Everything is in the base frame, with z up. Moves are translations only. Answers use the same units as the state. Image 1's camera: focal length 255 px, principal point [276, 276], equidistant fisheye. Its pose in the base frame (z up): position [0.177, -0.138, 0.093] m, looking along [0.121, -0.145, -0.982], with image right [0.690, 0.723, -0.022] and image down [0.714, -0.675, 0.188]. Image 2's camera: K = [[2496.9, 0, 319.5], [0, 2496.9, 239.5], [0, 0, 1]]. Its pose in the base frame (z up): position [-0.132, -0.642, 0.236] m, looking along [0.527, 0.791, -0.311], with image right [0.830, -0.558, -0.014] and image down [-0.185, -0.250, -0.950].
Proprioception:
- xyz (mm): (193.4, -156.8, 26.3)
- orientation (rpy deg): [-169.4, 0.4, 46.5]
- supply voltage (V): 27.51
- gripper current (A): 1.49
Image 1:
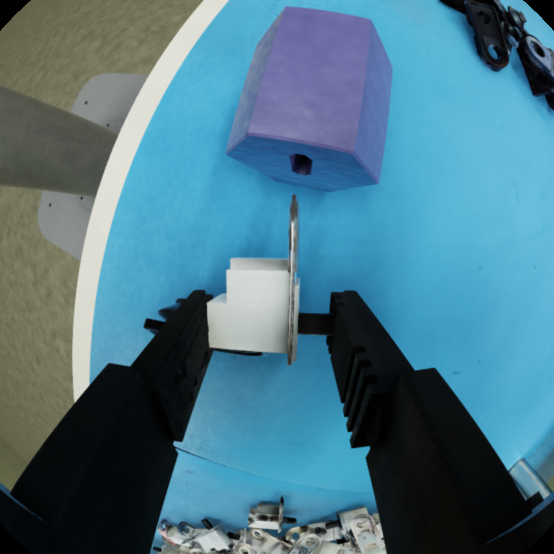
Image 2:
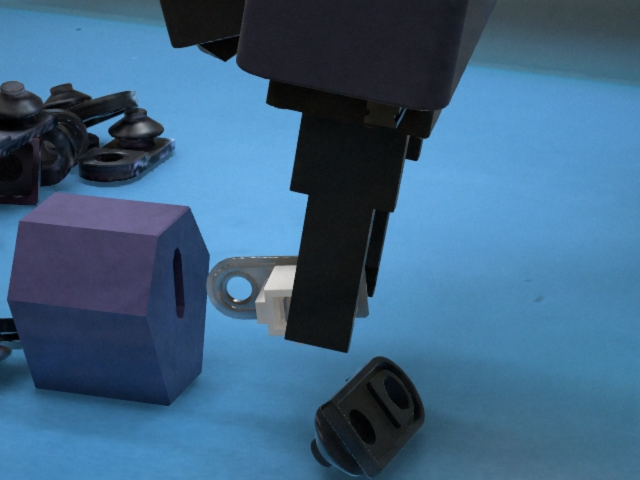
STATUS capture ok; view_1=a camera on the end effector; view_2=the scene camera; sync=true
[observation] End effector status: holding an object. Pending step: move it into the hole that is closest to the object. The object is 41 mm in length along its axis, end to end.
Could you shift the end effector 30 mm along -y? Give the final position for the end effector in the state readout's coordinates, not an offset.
(193.4, -186.8, 26.3)
